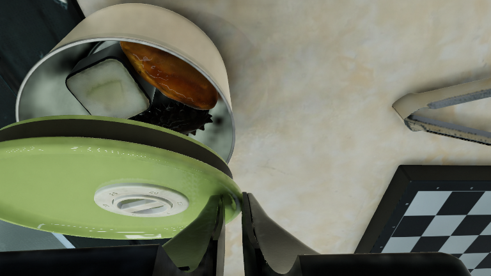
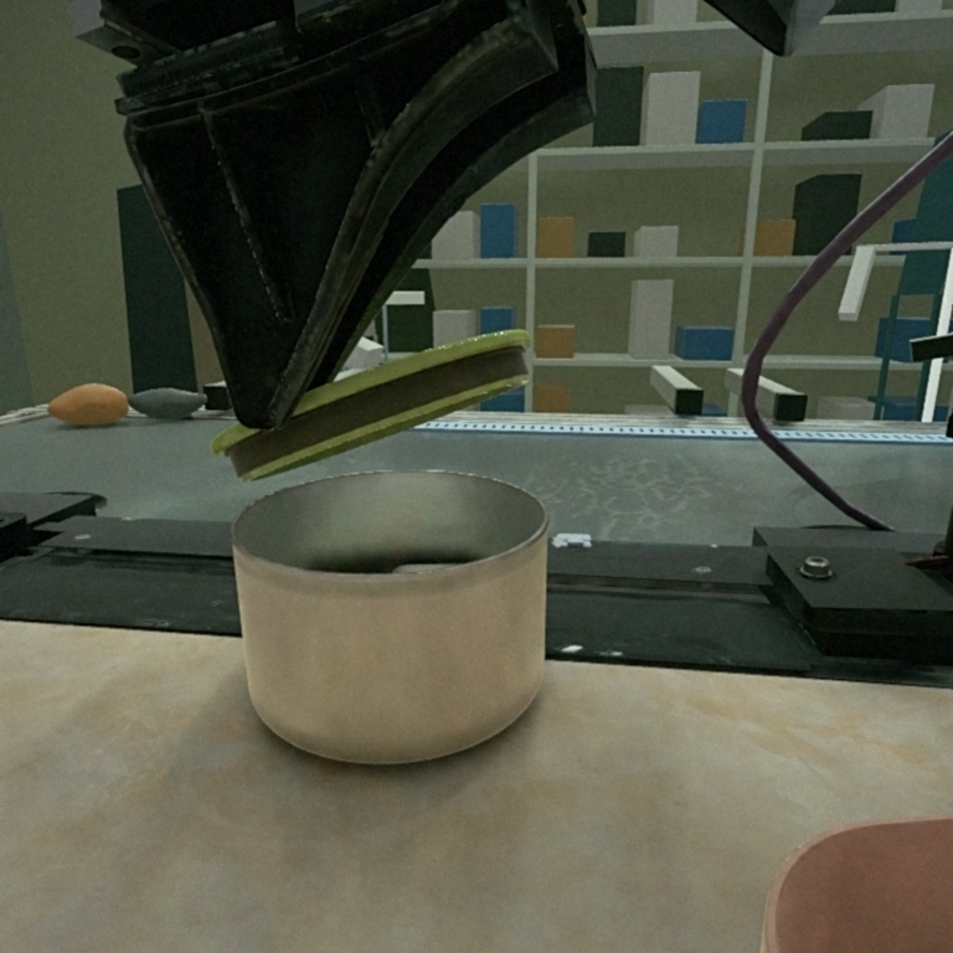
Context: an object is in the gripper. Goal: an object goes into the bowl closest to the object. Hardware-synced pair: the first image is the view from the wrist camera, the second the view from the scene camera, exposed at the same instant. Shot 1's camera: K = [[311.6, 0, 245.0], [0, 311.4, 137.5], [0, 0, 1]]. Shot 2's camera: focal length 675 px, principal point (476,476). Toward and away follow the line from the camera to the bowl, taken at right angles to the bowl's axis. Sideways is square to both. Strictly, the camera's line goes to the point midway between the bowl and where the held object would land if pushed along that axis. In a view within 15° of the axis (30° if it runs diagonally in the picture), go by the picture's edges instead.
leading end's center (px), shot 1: (120,177)
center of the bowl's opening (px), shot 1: (133,138)
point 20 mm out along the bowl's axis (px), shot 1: (126,162)
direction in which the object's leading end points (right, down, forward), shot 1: [-0.04, -0.86, 0.51]
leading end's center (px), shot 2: (389,432)
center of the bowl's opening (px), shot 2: (393,513)
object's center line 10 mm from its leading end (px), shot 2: (379,405)
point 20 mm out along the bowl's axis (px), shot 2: (391,461)
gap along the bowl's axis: 30.8 mm
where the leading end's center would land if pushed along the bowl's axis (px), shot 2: (392,513)
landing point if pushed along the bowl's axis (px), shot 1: (133,139)

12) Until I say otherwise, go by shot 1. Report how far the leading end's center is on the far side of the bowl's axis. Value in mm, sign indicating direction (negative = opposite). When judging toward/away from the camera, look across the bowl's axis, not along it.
0.6

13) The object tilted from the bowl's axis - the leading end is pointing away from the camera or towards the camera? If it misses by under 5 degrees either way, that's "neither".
towards

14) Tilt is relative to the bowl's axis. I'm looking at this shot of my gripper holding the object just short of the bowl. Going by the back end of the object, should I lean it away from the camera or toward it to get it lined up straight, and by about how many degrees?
Toward the camera, 21.5°

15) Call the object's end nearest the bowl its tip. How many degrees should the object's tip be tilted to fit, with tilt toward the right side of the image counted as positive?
6.8°

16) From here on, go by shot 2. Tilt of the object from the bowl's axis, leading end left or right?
right

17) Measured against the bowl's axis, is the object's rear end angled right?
no

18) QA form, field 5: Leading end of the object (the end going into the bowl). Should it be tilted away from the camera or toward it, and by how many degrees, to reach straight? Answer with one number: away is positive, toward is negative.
13.3°

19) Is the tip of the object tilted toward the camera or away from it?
toward
